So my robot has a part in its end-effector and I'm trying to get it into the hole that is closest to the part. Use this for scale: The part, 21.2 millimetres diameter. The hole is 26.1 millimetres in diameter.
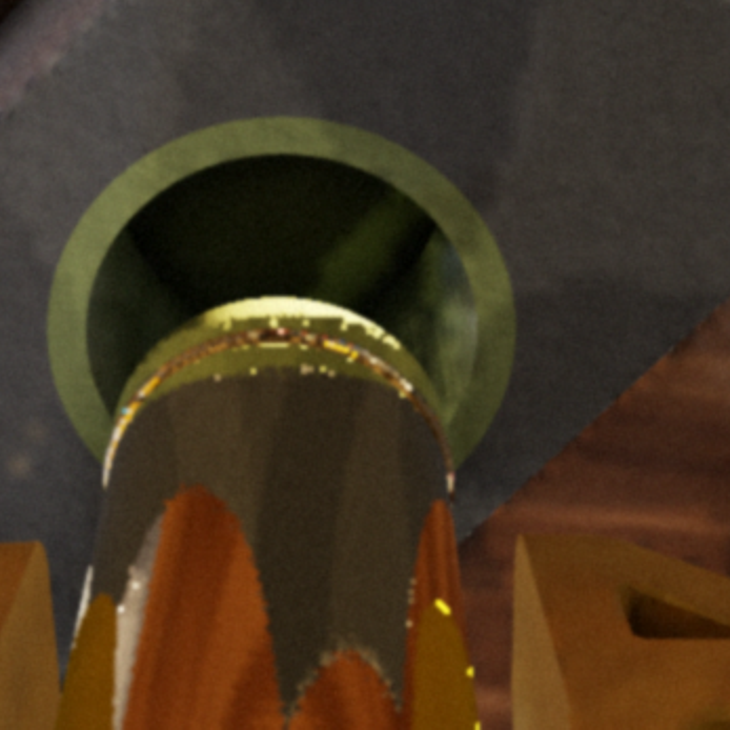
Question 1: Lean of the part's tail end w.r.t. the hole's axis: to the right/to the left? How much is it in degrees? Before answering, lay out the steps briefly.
Leading end at (279,451)
20 mm back along its center line: (273,665)
If it were straight, that would be at (279,668)
The difference has a component of 6.6 px to the left
At about 19.45 px/mm, that's 6.6 / 19.45 = 0.3 mm
Its tail end leans asin(0.3 / 20) = 1° that way, so its leading end points to the right
So: left, 1°
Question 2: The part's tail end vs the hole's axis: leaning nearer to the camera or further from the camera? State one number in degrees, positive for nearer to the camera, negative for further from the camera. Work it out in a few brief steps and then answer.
Leading end at (279,451)
20 mm back along its center line: (273,665)
If it were straight, that would be at (279,668)
The difference has a component of 3.7 px nearer to the camera
At about 16.57 px/mm, that's 3.7 / 16.57 = 0.2 mm
Its tail end leans asin(0.2 / 20) = 1° that way, so its leading end points further from the camera
So: 1
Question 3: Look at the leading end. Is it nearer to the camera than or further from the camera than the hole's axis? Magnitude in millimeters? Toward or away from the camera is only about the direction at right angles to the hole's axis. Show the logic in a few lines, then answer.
Leading end at (279,451), hole at (281,335)
Gap along the axis ≈ 8.3 mm
Pushed straight in, it lands at (280,382)
Its miss has a component of 47.1 px further from the camera
Scale that way ≈ 13.4 px/mm
Offset = 47.1 / 13.4 = 3.5 mm
So: further, 3.5 mm
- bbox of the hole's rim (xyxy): [86, 154, 477, 506]
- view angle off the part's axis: 32°
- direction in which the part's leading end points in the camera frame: [0.01, -0.25, 0.97]
